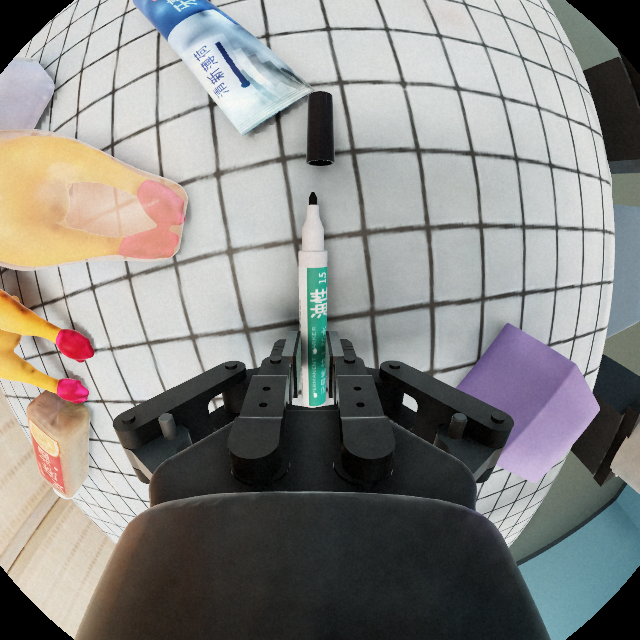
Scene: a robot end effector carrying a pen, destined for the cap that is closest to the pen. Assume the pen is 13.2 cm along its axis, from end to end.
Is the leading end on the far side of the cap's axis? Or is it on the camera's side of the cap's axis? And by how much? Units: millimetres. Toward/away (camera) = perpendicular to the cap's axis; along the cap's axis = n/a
Unclear from this view: somewhere between 2 mm to the camera's side and 8 mm to the far side. A closer look or another angle would help.
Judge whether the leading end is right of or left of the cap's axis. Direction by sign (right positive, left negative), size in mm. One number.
-4
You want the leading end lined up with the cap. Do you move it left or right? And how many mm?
4 mm right
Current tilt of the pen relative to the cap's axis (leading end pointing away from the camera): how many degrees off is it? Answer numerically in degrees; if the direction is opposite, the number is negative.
1.0
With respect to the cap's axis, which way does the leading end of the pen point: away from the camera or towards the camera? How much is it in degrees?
1.0° away
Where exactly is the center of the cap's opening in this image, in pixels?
(320,163)
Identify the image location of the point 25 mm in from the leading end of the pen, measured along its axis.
(313,238)
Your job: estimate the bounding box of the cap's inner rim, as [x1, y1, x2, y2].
[309, 160, 332, 165]
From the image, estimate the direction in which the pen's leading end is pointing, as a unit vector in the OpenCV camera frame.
[0.00, -0.96, -0.29]
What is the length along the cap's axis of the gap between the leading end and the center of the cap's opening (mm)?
16
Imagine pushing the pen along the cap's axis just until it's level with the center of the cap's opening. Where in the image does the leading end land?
(312,163)
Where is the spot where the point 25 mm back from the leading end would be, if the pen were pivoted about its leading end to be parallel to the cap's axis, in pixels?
(313,238)
